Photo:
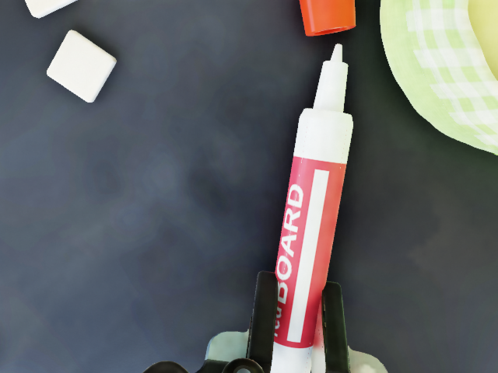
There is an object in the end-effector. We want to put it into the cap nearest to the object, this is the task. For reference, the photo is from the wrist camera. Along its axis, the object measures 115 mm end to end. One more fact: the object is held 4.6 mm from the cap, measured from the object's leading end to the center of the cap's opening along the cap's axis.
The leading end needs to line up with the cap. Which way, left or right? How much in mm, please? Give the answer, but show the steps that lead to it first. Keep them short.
Leading end at (338, 44), cap at (330, 31)
Gap along the axis ≈ 4.6 mm
Pushed straight in, it lands at (337, 29)
Its miss has a component of 6.9 px right
Scale that way ≈ 3.16 px/mm
Offset = 6.9 / 3.16 = 2.2 mm
Final answer: Left, 2.2 mm
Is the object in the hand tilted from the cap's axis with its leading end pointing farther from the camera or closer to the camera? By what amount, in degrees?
Farther, 9°
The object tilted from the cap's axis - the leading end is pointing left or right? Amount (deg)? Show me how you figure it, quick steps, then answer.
Leading end at (338, 44)
50 mm back along its center line: (314, 193)
If it were straight, that would be at (355, 191)
The difference has a component of 40.2 px left
At about 2.94 px/mm, that's 40.2 / 2.94 = 13.7 mm
Its rear end leans asin(13.7 / 50) = 16° that way, so its leading end points right
Final answer: Right, 16°
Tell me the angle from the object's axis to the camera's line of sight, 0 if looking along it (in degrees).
78°
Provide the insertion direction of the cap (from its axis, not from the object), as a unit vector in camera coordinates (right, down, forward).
[-0.16, -0.97, -0.21]
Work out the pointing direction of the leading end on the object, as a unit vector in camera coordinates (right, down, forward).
[0.14, -0.98, -0.12]
